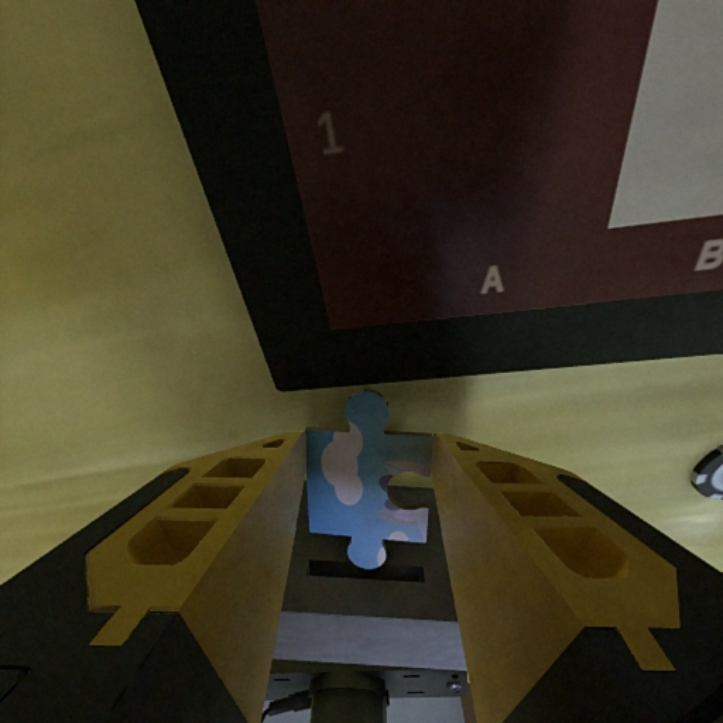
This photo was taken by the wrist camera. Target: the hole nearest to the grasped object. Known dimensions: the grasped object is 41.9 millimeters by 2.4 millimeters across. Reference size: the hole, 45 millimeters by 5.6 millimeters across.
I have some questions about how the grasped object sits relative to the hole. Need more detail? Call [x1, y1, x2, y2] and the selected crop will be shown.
[180, 320, 510, 650]
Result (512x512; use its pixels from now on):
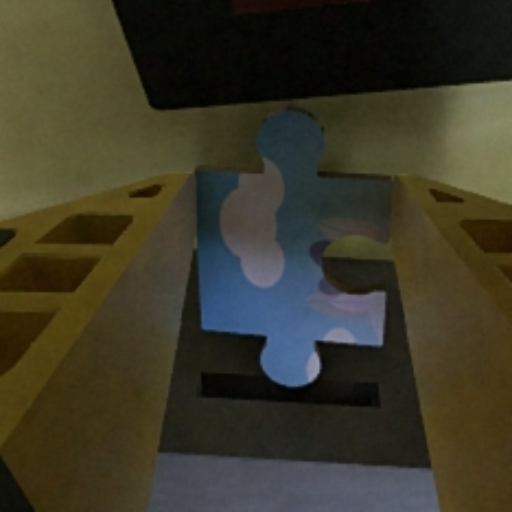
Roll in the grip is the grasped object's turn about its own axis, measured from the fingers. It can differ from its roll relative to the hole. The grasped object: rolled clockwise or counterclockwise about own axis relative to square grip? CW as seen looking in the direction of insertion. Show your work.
Across its leading end, its midline runs from (272, 379) to (308, 383)
Square in the fingers, that would run from (272, 381) to (308, 381)
So it's rolled about 6° clockwise
Final answer: Clockwise
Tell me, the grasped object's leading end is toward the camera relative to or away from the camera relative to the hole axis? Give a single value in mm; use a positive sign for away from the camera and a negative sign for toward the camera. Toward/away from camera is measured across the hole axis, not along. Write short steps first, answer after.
Leading end at (290, 381), hole at (288, 389)
Gap along the axis ≈ 4.7 mm
Pushed straight in, it lands at (289, 391)
Its miss has a component of 1.8 px toward the camera
Scale that way ≈ 4.51 px/mm
Offset = 1.8 / 4.51 = 0.4 mm
Final answer: -0.4
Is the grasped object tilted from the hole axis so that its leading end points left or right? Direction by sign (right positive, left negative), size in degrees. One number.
4
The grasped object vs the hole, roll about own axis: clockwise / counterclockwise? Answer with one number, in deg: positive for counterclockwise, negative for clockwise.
-5
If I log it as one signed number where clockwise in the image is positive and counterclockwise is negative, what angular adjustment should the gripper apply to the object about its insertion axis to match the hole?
-5°
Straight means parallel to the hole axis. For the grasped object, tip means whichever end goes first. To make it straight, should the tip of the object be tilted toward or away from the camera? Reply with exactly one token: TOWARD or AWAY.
AWAY
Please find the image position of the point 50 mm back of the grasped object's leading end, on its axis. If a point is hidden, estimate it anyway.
(291, 196)
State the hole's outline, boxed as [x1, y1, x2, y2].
[196, 372, 381, 408]
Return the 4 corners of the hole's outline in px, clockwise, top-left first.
(200, 372), (377, 382), (381, 408), (196, 396)
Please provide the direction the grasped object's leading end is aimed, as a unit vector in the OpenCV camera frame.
[0.00, 0.97, 0.26]
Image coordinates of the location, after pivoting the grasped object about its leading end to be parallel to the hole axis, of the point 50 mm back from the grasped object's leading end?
(305, 238)
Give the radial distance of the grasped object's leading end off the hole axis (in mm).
0.5 mm
